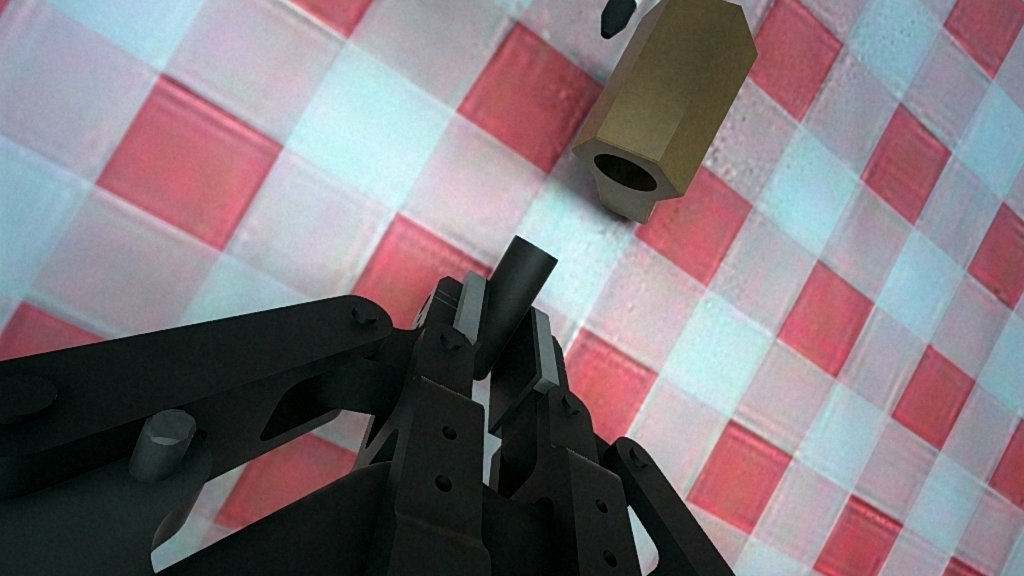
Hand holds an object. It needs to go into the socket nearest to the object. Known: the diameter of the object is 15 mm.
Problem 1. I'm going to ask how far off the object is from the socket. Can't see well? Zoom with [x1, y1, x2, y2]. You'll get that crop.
[380, 70, 780, 470]
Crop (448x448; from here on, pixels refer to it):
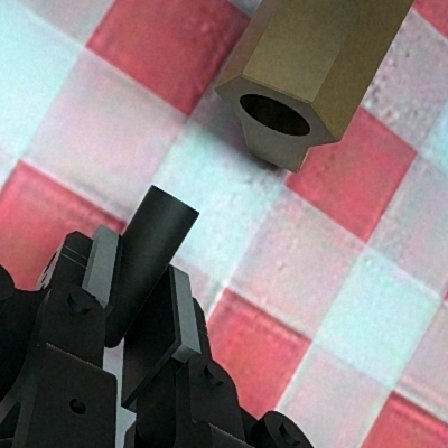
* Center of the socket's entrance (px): (274, 115)
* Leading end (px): (175, 198)
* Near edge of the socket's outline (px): (282, 103)
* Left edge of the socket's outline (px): (239, 98)
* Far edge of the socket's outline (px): (266, 126)
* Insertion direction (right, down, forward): [0.47, -0.88, 0.04]
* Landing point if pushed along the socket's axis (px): (232, 92)
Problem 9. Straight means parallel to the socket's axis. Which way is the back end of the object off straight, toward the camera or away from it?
Away from the camera, by 6°.
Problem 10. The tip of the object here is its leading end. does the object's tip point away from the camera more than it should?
no
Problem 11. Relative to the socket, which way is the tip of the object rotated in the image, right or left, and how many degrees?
Right, 3 degrees
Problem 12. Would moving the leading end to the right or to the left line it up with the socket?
Right
